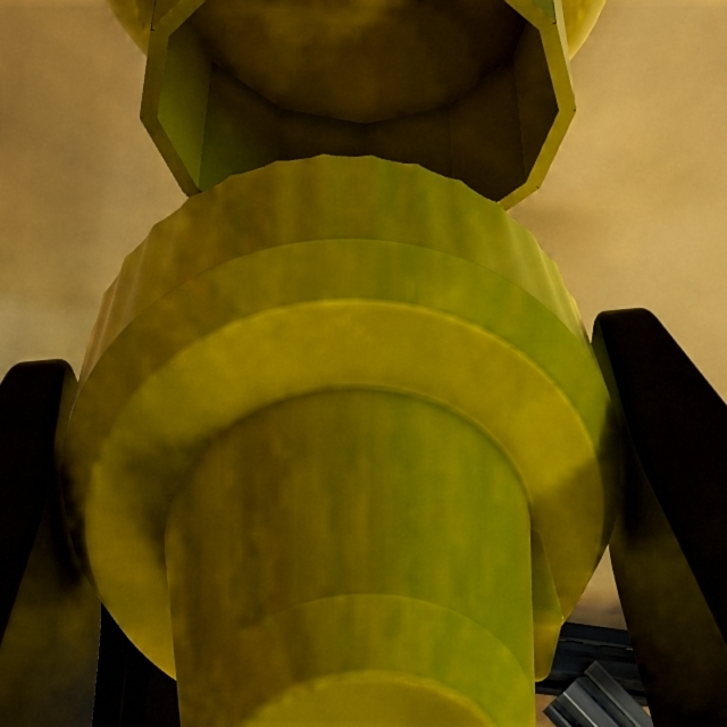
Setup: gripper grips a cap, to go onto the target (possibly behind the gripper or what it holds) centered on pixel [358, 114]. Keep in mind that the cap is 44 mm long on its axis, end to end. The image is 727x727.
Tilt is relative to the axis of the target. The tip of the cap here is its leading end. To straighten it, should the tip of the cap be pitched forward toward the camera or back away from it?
The tip should be pitched forward toward the camera.
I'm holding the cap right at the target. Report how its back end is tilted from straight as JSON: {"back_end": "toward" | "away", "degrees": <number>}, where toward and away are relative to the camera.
{"back_end": "toward", "degrees": 24}
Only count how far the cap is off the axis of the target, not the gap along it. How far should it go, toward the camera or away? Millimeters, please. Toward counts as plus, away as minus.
+15.4 mm
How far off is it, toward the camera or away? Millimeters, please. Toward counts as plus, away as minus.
-15.4 mm
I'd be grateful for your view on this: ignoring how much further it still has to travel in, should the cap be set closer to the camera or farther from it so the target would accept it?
closer
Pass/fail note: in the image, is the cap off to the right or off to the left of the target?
Off to the left
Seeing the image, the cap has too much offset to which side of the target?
The left
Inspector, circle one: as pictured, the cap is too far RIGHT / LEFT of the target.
Left
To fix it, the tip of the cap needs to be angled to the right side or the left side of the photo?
It needs to be angled to the right side.
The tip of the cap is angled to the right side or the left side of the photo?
It is angled to the left side.
